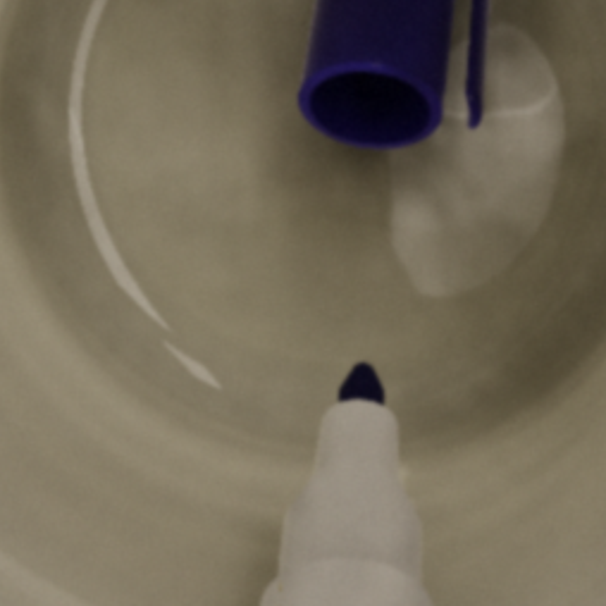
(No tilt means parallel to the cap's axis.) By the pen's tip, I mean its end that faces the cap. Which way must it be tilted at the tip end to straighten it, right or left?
right
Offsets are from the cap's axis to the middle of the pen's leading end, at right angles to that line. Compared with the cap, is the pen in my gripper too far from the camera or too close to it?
It's too close to the camera.
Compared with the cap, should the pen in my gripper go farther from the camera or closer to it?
It should go farther from the camera.
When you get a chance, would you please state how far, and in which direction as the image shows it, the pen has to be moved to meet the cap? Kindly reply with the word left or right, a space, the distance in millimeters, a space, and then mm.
left 3 mm
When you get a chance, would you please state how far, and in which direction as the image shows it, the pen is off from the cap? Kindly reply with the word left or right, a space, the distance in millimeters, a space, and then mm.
right 3 mm
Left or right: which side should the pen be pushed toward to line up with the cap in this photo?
left
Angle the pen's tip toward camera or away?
toward
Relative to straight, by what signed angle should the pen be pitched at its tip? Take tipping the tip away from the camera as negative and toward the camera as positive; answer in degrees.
+13.8°
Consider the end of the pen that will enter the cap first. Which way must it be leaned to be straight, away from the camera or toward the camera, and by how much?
Toward the camera, 13.8°
